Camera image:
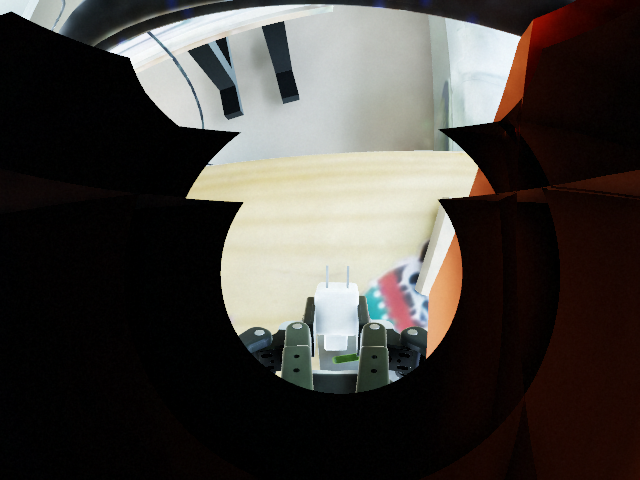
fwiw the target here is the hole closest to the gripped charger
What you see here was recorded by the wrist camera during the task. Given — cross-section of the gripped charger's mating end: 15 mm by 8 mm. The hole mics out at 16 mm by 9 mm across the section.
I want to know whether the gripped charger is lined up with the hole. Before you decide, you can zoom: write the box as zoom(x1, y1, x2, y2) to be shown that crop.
zoom(290, 270, 400, 380)
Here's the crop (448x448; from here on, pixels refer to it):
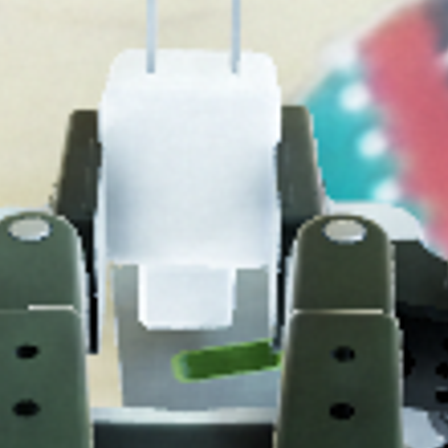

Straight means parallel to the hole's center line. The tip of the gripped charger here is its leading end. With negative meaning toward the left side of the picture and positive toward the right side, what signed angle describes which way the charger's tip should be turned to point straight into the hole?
+8°

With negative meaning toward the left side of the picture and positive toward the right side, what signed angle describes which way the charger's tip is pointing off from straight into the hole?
-8°

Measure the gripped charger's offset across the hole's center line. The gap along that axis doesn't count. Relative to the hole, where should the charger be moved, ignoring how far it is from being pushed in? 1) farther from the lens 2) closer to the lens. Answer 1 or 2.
2

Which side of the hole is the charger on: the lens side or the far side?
the far side

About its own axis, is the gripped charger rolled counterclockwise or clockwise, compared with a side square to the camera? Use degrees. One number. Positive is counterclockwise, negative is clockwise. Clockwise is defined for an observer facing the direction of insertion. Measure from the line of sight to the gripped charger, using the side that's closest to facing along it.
-1

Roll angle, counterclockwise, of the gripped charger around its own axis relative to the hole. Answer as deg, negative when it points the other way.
-7
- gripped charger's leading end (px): (185, 320)
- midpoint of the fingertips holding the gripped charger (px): (188, 159)
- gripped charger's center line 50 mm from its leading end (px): (193, 24)
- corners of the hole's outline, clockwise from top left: (177, 354), (275, 339), (284, 365), (182, 381)
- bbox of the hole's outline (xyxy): [177, 339, 284, 381]
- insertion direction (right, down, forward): [0.12, 0.99, 0.11]
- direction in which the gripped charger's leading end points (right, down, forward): [-0.01, 0.99, 0.12]
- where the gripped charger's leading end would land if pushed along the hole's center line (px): (188, 345)
